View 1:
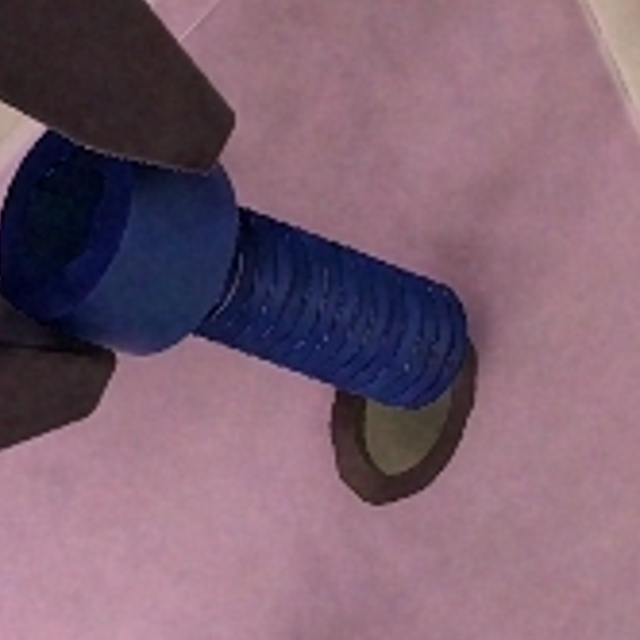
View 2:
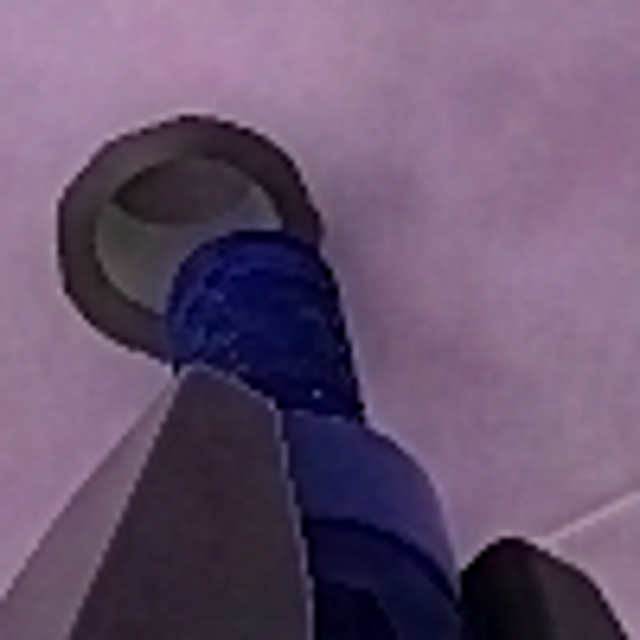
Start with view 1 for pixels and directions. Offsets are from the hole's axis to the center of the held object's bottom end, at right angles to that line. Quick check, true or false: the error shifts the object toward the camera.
True
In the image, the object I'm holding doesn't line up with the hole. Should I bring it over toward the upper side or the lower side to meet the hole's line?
lower
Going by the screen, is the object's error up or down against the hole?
The error is up on the screen.
